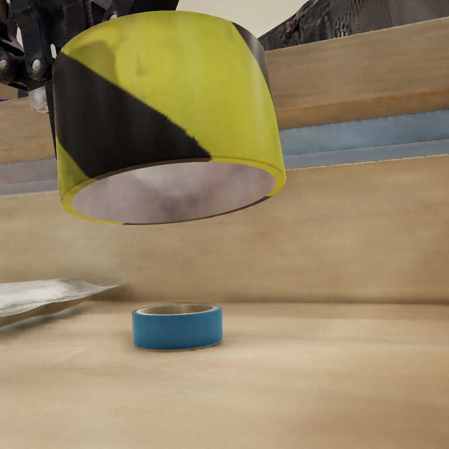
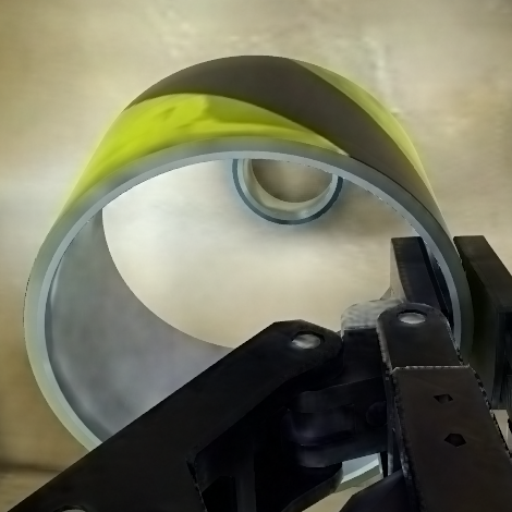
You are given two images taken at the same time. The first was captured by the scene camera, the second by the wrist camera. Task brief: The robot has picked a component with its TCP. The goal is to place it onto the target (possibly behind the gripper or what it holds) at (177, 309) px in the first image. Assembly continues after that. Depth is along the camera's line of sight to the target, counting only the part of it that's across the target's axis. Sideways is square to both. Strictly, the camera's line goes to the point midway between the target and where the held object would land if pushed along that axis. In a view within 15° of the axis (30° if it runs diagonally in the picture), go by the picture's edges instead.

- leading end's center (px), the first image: [175, 197]
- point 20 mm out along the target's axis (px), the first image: [175, 257]
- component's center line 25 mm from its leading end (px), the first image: [169, 137]
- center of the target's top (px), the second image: [287, 171]
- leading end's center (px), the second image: [259, 224]
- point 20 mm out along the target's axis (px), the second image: [276, 191]
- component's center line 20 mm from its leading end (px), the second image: [257, 263]
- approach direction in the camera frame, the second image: [0.12, -0.34, 0.93]
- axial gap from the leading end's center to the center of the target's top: 43.0 mm
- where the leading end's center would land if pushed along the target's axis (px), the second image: [286, 177]
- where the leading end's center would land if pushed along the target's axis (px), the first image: [180, 308]

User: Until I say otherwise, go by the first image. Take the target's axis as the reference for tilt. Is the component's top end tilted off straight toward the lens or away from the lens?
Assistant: Away from the lens, 11 degrees.

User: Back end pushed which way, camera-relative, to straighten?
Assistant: Toward the camera.

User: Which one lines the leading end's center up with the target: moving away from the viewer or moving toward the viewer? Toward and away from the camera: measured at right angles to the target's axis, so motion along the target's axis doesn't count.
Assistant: toward

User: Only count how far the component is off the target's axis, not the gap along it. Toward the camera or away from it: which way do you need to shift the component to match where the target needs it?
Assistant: Toward

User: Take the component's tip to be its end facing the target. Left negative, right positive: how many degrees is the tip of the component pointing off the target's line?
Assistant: 4°

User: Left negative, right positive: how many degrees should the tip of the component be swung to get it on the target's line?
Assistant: -4°

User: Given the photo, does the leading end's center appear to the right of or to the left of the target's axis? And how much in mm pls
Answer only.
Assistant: 1.1 mm right

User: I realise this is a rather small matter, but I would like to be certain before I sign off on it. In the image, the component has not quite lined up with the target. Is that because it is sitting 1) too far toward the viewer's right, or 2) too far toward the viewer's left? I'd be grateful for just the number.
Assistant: 1
